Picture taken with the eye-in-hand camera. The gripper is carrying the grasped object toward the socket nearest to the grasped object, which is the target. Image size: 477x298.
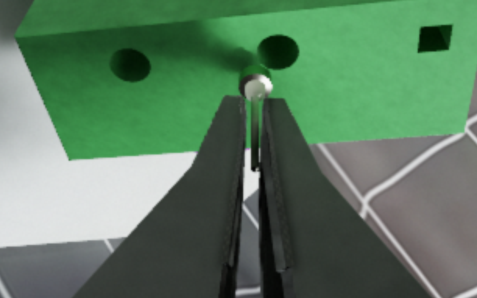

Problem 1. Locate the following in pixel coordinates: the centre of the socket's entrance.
(277, 52)

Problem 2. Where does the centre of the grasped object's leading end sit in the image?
(255, 78)

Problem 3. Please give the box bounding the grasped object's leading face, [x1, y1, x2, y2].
[239, 65, 271, 91]

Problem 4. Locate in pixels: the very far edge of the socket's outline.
(278, 69)

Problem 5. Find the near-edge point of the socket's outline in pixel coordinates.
(277, 34)

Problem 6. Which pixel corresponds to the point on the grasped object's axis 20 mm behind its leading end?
(255, 128)

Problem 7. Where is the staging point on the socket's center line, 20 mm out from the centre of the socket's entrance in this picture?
(280, 102)

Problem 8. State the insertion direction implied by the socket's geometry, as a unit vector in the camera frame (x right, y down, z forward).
[0.04, -0.65, 0.76]

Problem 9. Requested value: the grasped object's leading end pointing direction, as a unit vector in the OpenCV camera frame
[0.05, -0.61, 0.79]

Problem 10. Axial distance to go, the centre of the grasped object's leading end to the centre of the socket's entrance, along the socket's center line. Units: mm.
5.4 mm

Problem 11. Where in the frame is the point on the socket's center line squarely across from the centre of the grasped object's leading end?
(278, 65)

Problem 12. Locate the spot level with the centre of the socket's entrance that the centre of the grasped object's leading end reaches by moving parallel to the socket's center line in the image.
(255, 66)

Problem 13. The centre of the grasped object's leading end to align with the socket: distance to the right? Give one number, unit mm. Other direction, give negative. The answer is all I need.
6.0

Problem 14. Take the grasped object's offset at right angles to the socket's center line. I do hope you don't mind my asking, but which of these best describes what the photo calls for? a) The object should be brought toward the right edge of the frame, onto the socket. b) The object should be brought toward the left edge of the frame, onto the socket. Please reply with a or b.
a

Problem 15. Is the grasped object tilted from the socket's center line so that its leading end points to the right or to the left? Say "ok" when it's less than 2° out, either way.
ok

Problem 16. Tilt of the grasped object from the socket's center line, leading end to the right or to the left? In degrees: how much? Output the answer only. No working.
0°

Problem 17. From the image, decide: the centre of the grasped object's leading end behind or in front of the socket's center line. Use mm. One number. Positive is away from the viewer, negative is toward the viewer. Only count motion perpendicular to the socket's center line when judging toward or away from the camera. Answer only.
4.0

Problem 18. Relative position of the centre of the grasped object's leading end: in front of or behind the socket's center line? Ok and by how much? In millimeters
4.0 mm behind

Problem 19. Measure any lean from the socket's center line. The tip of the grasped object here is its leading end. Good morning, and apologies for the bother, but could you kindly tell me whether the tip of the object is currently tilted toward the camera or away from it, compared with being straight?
Away

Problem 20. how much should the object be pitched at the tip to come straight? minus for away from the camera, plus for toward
+3°
